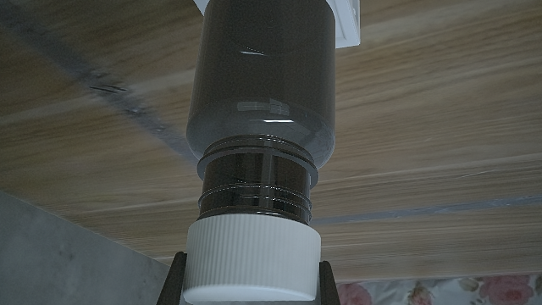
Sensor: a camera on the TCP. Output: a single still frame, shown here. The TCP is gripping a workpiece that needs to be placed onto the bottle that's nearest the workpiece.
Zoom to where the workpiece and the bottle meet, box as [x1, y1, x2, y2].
[120, 65, 360, 305]
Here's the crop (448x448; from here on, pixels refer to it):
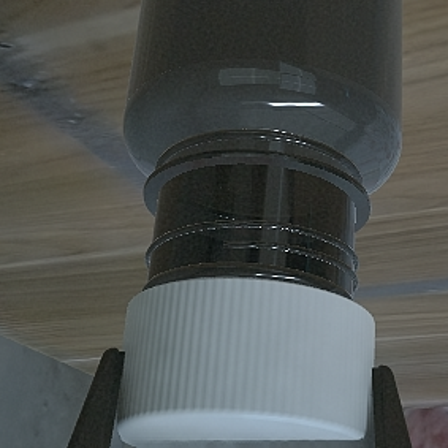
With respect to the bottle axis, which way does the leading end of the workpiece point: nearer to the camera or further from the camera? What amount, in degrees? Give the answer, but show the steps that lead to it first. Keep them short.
Leading end at [251, 319]
10 mm back along its center line: [246, 385]
If it were straight, that would be at [245, 384]
The difference has a component of 0.1 px further from the camera
At about 1.68 px/mm, that's 0.1 / 1.68 = 0.1 mm
Its tail end leans asin(0.1 / 10) = 1° that way, so its leading end points nearer to the camera
So: nearer, 1°
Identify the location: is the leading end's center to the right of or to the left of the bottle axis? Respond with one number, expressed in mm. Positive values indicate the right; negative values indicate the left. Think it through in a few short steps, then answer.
Leading end at [251, 319], bottle at [248, 312]
Gap along the axis ≈ 1.8 mm
Pushed straight on, it lands at [251, 308]
Its miss has a component of 3.2 px to the right
Scale that way ≈ 6.54 px/mm
Offset = 3.2 / 6.54 = 0.5 mm
So: 0.5
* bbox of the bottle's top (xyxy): [140, 273, 355, 343]
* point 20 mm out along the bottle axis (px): [237, 444]
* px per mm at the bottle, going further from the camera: 2.0
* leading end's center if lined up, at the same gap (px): [247, 323]
